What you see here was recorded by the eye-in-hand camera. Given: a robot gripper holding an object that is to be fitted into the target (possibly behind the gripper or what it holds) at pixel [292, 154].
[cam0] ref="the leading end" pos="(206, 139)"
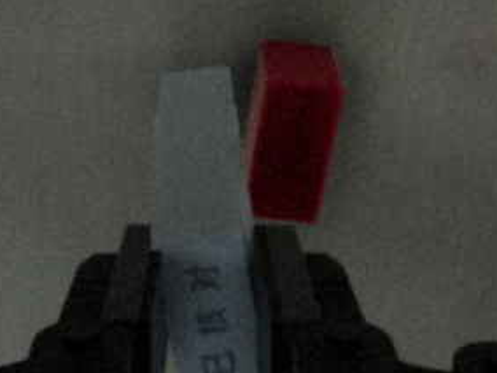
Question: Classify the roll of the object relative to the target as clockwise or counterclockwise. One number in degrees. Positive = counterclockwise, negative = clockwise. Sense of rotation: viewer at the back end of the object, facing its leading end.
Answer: 16
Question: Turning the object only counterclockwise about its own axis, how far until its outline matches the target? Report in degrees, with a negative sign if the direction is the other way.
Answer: -16
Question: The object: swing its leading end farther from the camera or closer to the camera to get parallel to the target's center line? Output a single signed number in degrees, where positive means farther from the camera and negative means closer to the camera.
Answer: -2
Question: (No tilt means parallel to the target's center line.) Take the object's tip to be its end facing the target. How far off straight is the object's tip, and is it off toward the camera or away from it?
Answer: 2°, away from the camera
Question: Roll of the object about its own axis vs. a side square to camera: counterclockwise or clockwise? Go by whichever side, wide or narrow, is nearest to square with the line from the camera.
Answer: counterclockwise
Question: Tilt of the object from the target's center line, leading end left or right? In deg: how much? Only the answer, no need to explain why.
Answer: 1° left
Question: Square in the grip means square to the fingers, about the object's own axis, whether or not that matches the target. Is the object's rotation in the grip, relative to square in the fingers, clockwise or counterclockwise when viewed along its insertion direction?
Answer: Counterclockwise
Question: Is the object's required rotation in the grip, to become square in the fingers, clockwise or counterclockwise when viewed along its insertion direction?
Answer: Clockwise
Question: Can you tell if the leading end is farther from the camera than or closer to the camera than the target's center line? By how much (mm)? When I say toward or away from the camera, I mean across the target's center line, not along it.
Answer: 7.6 mm closer
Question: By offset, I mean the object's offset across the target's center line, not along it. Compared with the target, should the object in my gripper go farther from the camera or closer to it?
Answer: It should go farther from the camera.
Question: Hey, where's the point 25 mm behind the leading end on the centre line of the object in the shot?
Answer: (208, 200)
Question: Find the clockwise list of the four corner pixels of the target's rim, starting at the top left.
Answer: (270, 82), (340, 91), (312, 221), (247, 214)
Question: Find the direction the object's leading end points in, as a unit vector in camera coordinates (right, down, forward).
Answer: [0.01, -0.37, 0.93]
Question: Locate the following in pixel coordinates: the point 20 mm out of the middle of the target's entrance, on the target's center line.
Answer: (300, 205)
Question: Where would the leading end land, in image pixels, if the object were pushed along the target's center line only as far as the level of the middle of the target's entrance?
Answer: (206, 132)
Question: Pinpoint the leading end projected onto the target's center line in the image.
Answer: (293, 161)
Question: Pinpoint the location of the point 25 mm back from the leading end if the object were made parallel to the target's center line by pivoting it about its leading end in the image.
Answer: (206, 204)
